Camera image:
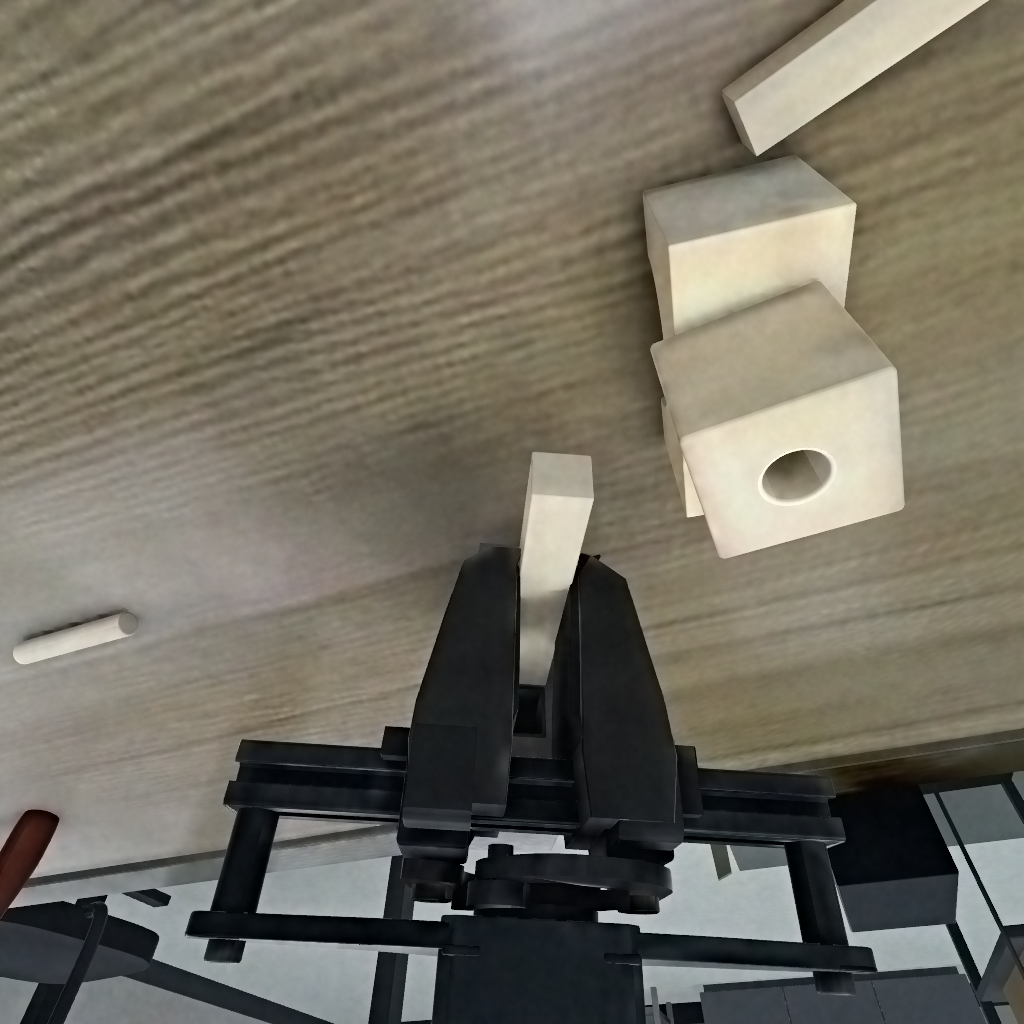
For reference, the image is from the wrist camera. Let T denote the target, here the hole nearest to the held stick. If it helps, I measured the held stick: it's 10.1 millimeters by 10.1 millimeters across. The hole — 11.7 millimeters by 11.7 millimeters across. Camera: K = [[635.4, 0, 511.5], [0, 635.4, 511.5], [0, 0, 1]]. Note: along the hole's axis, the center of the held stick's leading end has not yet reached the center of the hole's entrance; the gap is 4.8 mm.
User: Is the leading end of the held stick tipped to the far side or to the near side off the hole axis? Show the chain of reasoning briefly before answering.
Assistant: If it were straight, the held stick would be seen about 35° from end-on
It's seen about 27° from end-on
Its tail end leans 35 - 27 = 8° to the near side, so its leading end points to the far side
=> far side

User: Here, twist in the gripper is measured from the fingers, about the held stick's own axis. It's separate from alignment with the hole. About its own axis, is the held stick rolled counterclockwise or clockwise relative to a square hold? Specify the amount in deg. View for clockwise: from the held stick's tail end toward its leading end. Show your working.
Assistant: Across its leading end, its midline runs from (505, 664) to (545, 666)
Square in the fingers, that would run from (505, 664) to (545, 666)
So it's rolled about 0°
=> 0°

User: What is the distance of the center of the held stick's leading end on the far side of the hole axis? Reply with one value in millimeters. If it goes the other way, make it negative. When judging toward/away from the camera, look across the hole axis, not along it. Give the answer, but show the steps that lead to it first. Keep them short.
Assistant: Leading end at (525, 665), hole at (517, 710)
Gap along the axis ≈ 4.8 mm
Pushed straight in, it lands at (523, 676)
Its miss has a component of 34.4 px to the far side
Scale that way ≈ 3.56 px/mm
Offset = 34.4 / 3.56 = 9.7 mm
=> 9.7

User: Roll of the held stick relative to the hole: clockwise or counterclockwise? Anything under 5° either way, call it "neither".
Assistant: neither
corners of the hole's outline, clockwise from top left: (494, 687), (541, 690), (542, 734), (492, 731)
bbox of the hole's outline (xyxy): [492, 687, 542, 734]
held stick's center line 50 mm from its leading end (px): (548, 543)
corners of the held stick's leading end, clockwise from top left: (506, 645), (545, 648), (545, 685), (504, 683)
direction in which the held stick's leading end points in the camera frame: [-0.07, 0.64, 0.77]
